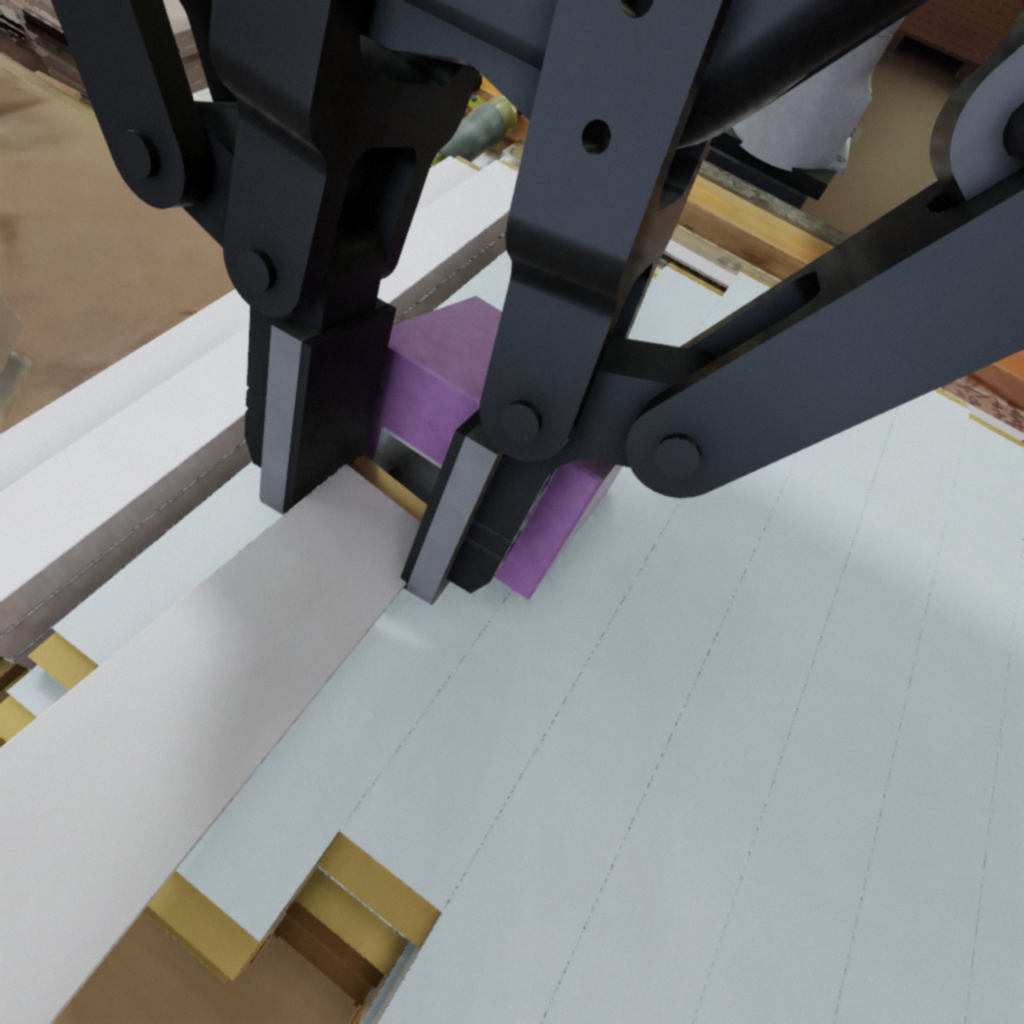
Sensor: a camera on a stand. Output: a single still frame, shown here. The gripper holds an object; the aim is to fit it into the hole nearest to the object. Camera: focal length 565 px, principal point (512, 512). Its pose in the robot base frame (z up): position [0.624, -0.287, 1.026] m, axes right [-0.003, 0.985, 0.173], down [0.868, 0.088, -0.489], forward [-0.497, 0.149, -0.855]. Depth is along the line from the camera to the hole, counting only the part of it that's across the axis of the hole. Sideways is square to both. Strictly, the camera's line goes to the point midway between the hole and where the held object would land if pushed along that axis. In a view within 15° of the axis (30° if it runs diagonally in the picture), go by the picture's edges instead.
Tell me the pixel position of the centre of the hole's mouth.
(431, 491)
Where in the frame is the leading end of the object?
(404, 495)
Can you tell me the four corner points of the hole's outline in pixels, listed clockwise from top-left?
(388, 433), (494, 504), (473, 547), (375, 479)
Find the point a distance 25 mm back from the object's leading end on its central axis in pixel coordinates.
(325, 576)
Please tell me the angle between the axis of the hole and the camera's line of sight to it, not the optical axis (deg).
44.6
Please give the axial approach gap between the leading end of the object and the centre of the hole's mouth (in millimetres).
6.0
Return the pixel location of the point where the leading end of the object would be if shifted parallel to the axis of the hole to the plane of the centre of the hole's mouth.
(421, 482)
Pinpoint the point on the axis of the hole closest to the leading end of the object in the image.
(415, 504)
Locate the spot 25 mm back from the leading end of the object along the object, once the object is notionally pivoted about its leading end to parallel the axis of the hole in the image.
(315, 563)
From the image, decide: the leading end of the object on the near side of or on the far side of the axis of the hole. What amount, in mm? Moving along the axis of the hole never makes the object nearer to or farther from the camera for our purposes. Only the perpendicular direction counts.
0.8 mm to the far side
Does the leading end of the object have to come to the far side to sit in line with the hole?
No
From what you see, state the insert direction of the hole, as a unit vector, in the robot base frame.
[-0.79, 0.51, -0.35]
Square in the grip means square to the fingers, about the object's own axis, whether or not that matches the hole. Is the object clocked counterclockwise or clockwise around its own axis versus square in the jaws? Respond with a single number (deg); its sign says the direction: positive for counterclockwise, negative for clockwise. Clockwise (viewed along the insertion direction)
-11.9
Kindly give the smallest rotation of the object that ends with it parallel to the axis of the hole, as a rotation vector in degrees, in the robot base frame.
[-1, -4, -5]
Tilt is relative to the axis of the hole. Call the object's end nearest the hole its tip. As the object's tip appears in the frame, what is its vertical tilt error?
Tip tilted up
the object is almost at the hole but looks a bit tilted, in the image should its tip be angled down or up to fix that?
its tip should be angled down.
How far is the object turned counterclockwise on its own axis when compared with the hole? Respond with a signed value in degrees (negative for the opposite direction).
-11.8
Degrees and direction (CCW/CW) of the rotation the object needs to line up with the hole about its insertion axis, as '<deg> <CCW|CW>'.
11.8 CCW
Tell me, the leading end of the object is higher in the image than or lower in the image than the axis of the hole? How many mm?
2.7 mm higher
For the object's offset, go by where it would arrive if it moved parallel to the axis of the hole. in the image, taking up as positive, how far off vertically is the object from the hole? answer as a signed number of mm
+2.7 mm
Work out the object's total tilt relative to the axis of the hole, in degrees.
6.5
